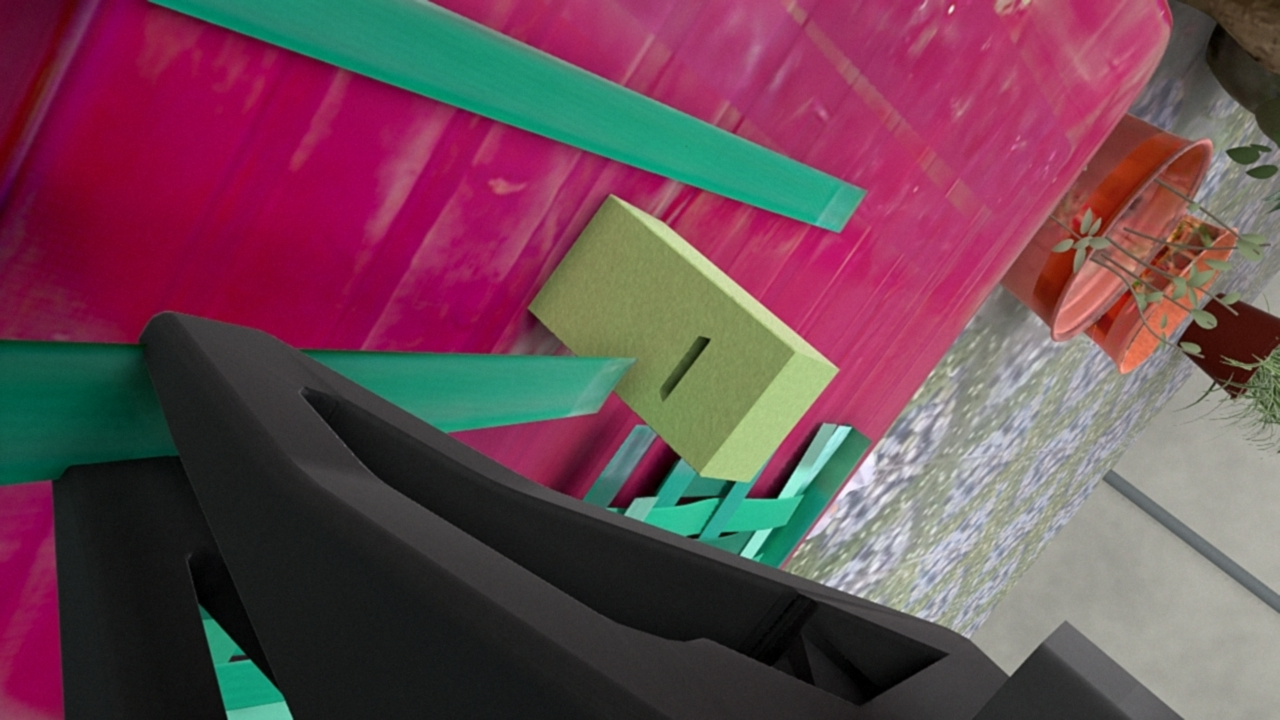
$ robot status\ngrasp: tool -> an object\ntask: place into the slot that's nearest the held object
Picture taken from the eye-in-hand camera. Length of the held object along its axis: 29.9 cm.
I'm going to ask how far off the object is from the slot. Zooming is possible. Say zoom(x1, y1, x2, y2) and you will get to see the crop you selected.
zoom(430, 220, 760, 550)
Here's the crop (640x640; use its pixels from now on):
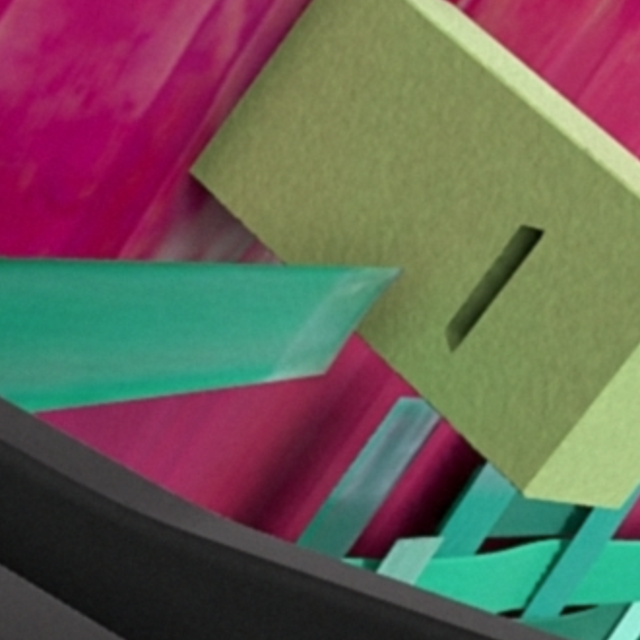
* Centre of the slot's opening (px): (490, 285)
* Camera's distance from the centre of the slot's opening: 24.6 cm
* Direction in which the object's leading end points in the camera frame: [0.28, 0.01, 0.96]
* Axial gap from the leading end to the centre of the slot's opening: 2.6 mm
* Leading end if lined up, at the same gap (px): (479, 282)
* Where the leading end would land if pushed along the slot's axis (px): (374, 322)
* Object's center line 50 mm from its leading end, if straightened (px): (100, 253)
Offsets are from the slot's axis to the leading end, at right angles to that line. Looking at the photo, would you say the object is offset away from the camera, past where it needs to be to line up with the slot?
Yes
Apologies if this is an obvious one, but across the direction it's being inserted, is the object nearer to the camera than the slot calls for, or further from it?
further
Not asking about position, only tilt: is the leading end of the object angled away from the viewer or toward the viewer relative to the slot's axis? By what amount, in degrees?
Away, 14°
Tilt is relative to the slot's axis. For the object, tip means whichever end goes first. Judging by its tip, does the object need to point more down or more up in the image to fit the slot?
down
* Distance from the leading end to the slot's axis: 15.1 mm
